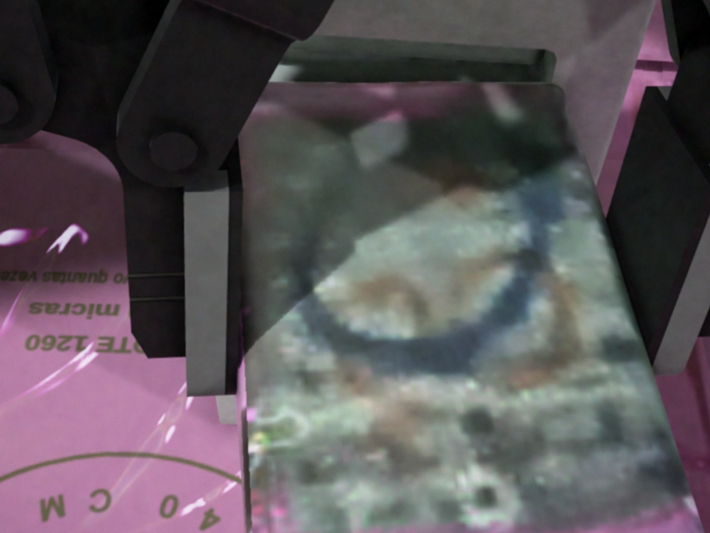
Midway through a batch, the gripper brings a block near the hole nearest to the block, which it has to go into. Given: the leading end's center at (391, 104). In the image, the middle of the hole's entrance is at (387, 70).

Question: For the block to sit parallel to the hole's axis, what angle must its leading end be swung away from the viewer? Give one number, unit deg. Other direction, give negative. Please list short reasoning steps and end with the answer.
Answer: If it were straight, the block would be seen about 47° from end-on
It's seen about 49° from end-on
Its back end leans 49 - 47 = 2° away from the viewer, so its leading end points toward the viewer
Final answer: 2
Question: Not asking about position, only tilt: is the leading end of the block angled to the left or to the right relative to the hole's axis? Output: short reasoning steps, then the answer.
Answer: Leading end at (391, 104)
50 mm back along its center line: (440, 373)
If it were straight, that would be at (375, 370)
The difference has a component of 64.8 px to the right
At about 7.28 px/mm, that's 64.8 / 7.28 = 8.9 mm
Its back end leans asin(8.9 / 50) = 10° that way, so its leading end points to the left
Final answer: Left
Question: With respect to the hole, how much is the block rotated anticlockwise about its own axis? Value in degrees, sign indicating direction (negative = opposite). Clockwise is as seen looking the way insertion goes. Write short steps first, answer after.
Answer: Across its leading end, its midline runs from (224, 104) to (551, 103)
Matched to the hole, that would run from (225, 115) to (554, 93)
So it's rolled about 5° clockwise
Final answer: -5
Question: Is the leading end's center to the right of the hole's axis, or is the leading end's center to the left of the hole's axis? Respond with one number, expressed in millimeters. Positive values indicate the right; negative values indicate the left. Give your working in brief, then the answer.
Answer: Leading end at (391, 104), hole at (387, 70)
Gap along the axis ≈ 9.2 mm
Pushed straight in, it lands at (394, 64)
Its miss has a component of 6.7 px to the right
Scale that way ≈ 5.82 px/mm
Offset = 6.7 / 5.82 = 1.2 mm
Final answer: 1.2
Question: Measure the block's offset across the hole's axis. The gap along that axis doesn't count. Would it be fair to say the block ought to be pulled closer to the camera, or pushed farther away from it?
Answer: pushed
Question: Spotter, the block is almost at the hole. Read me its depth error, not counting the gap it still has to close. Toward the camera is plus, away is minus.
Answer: +1.4 mm
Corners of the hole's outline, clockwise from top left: (221, 28), (559, 50), (544, 109), (226, 89)
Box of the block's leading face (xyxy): [223, 76, 562, 131]
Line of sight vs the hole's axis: 45°
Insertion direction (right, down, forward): [0.07, -0.78, 0.62]
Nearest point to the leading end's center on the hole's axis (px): (384, 109)
